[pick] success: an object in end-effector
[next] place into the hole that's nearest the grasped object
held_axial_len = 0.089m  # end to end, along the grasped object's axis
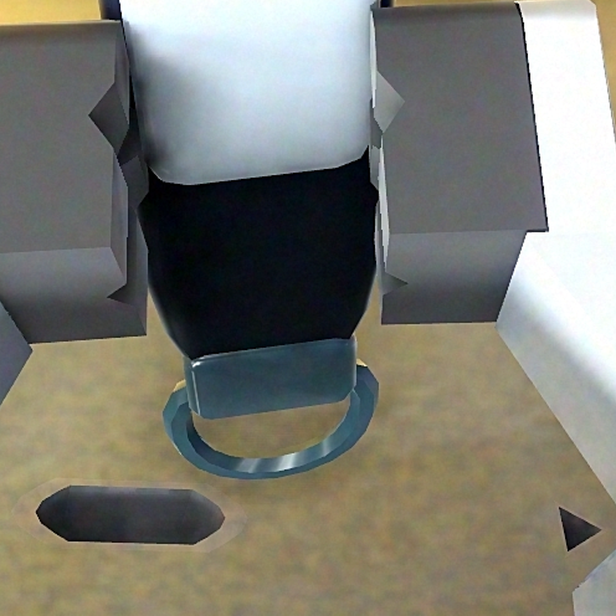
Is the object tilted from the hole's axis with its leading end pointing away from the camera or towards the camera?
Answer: away
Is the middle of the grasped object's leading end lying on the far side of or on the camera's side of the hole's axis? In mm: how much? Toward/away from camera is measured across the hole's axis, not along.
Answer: camera's side, 1.8 mm
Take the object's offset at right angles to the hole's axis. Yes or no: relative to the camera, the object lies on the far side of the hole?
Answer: No
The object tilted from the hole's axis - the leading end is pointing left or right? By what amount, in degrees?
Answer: right, 12°
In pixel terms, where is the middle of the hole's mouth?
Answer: x=131, y=514
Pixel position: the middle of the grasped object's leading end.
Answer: x=275, y=470
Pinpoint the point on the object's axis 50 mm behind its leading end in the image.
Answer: x=257, y=153
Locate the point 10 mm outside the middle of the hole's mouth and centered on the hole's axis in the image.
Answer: x=143, y=472
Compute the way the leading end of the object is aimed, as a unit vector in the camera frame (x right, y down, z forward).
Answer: [0.00, 0.66, 0.75]
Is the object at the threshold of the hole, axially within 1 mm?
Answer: no
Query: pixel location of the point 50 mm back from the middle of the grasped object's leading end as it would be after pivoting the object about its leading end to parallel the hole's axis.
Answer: x=402, y=155
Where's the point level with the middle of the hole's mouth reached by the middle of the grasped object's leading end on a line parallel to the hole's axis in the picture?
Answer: x=237, y=564
